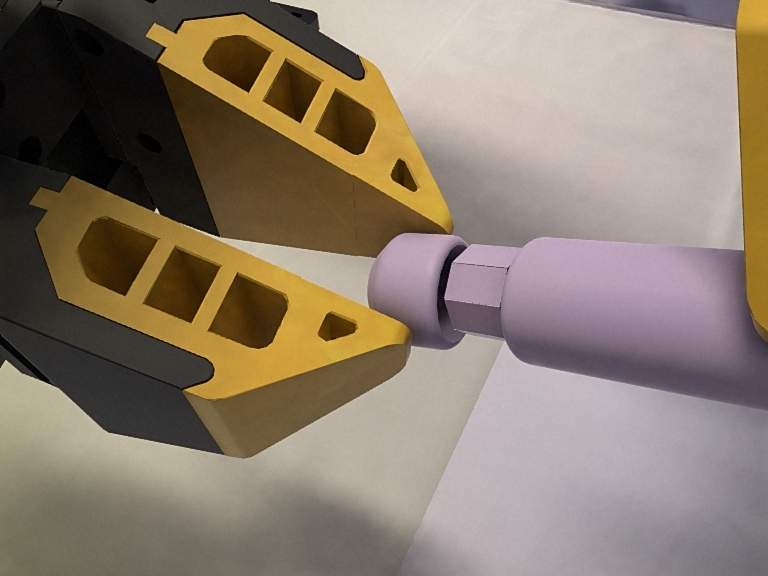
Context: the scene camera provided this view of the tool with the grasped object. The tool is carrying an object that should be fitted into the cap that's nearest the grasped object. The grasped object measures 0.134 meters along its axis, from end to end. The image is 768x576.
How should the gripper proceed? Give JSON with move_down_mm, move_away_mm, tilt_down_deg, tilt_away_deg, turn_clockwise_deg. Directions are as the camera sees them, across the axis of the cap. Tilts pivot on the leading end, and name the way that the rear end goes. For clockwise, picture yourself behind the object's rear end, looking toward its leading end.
{"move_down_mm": 0.9, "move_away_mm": 2.0, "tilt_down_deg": -2, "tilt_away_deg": 13, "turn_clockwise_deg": 0}

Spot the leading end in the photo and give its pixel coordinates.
(472, 290)

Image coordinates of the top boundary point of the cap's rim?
(462, 244)

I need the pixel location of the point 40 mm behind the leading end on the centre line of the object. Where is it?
(699, 319)

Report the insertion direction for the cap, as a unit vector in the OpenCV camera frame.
[-0.87, -0.08, 0.48]

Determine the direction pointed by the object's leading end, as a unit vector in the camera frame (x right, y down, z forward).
[-0.74, -0.10, 0.66]

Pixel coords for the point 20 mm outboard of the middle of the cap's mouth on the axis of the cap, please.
(564, 303)

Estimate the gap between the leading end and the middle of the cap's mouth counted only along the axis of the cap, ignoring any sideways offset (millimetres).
4 mm

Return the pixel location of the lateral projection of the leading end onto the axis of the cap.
(476, 295)

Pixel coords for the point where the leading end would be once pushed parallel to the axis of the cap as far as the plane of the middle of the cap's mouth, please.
(453, 288)

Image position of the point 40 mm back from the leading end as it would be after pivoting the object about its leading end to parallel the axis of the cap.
(712, 311)
